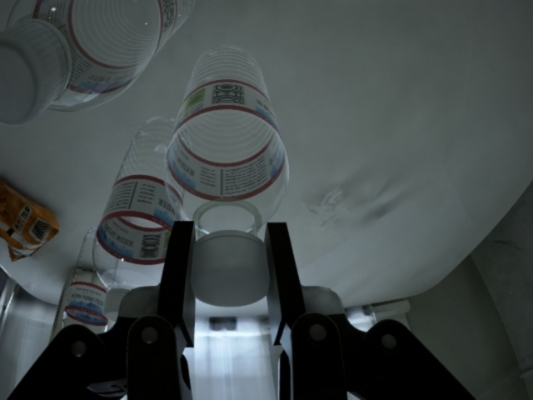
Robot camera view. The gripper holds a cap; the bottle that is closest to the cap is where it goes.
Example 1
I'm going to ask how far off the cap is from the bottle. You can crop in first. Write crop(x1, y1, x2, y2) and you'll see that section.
crop(140, 120, 350, 330)
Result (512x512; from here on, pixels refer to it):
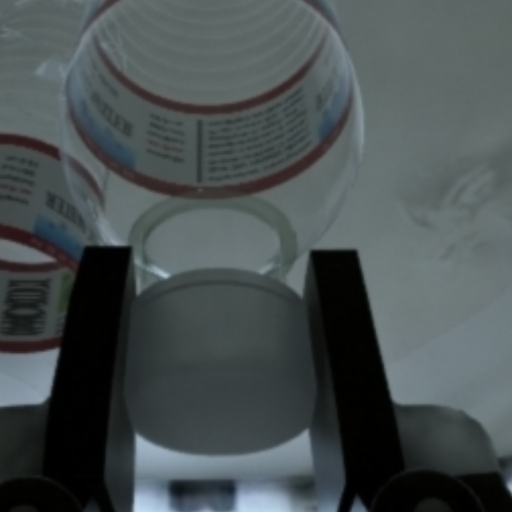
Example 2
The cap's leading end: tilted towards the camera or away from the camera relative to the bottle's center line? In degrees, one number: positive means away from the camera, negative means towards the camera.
5
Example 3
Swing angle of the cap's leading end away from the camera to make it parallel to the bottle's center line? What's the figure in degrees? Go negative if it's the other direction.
-5
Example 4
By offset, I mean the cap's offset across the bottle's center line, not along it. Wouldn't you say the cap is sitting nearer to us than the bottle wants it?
Yes
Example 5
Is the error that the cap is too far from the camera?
No
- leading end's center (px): [218, 331]
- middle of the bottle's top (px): [212, 255]
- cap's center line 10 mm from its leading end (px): [220, 387]
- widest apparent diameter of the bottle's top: 171 px
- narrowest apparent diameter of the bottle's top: 109 px
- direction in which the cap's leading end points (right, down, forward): [-0.11, -0.65, 0.75]
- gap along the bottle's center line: 19.0 mm
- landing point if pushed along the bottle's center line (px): [214, 236]
